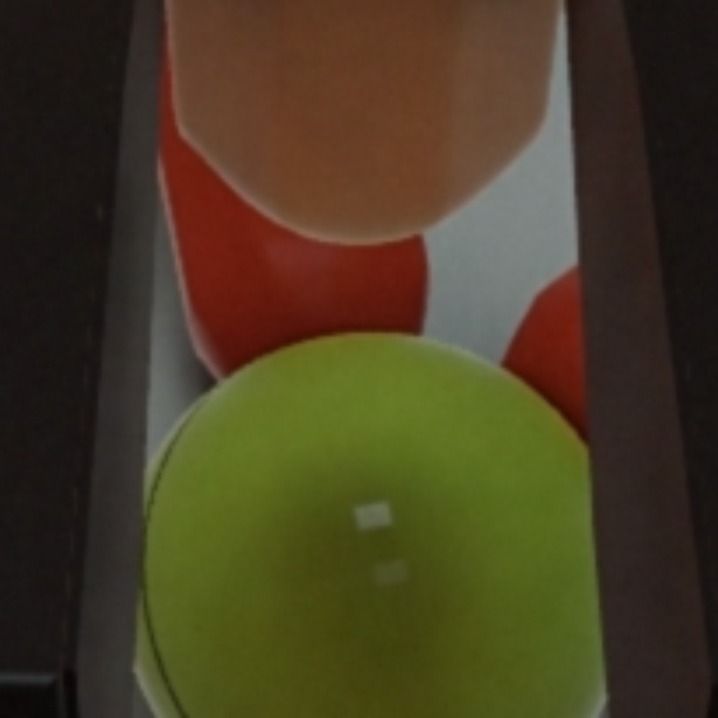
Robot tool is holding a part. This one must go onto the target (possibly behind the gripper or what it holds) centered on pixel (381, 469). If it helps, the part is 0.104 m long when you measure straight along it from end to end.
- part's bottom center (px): (350, 394)
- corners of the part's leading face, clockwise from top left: (98, 391), (349, 182), (606, 396), (350, 626)
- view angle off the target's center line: 27 degrees
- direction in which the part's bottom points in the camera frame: [0.08, 0.53, 0.84]
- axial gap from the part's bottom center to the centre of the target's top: 16.3 mm
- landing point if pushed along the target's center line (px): (343, 519)

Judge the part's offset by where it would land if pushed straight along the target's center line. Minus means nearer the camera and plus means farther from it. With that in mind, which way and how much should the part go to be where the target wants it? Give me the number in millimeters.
+3.7 mm

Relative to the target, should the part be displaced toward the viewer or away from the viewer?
Away from the viewer

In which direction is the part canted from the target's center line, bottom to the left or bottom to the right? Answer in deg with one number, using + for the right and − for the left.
1

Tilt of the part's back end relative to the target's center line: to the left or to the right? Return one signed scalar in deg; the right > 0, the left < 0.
-1
